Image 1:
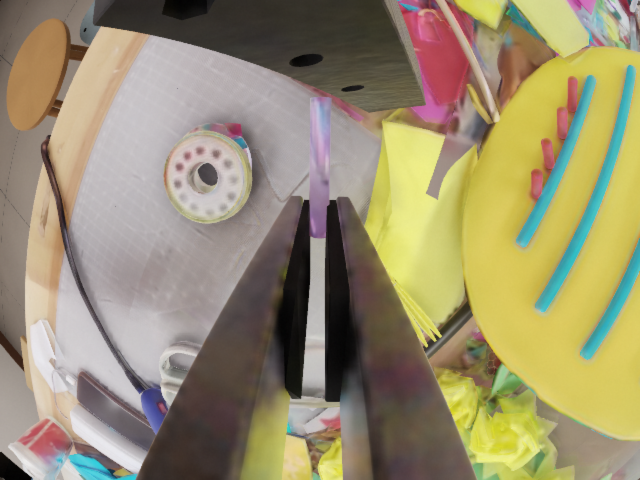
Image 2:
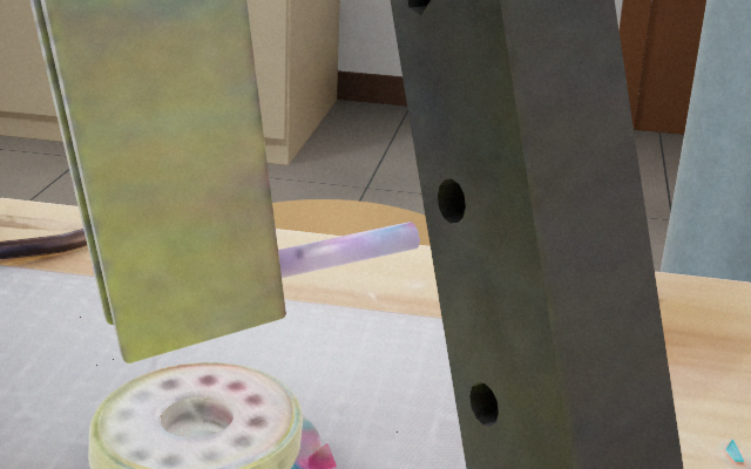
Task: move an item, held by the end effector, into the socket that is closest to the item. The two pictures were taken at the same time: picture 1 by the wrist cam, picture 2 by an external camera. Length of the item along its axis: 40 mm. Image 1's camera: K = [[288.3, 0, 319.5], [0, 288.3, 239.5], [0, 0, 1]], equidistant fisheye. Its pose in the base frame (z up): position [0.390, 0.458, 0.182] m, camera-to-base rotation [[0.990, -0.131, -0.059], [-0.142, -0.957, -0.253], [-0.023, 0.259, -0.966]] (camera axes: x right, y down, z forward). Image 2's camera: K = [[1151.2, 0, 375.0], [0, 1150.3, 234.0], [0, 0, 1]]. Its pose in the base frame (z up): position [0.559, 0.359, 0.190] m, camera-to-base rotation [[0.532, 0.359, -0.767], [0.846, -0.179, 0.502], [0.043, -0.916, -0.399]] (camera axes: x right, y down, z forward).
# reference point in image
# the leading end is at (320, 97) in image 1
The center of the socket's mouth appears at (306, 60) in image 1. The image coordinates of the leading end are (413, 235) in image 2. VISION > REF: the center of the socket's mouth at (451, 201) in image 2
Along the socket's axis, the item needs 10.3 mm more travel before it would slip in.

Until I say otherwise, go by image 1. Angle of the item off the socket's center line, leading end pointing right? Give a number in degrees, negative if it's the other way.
9
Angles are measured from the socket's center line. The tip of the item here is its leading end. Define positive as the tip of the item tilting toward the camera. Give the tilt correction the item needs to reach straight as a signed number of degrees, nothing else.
-5
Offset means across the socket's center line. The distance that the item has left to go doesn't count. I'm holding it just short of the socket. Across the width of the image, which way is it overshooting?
To the right.
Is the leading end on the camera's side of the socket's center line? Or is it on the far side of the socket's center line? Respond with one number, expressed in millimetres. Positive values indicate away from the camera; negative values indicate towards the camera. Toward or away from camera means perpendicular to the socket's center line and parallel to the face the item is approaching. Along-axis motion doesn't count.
4.4
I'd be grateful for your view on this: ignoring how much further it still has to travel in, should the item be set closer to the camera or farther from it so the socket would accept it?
closer
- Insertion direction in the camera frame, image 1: [-0.14, -0.96, -0.25]
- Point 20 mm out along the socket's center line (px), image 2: (365, 218)
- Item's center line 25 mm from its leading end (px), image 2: (292, 262)
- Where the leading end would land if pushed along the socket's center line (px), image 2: (456, 225)
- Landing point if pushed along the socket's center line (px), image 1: (315, 64)
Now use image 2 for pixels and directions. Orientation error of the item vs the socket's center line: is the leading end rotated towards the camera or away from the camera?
Towards
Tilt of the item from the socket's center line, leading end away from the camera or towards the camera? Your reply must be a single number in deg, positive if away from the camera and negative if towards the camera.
-10
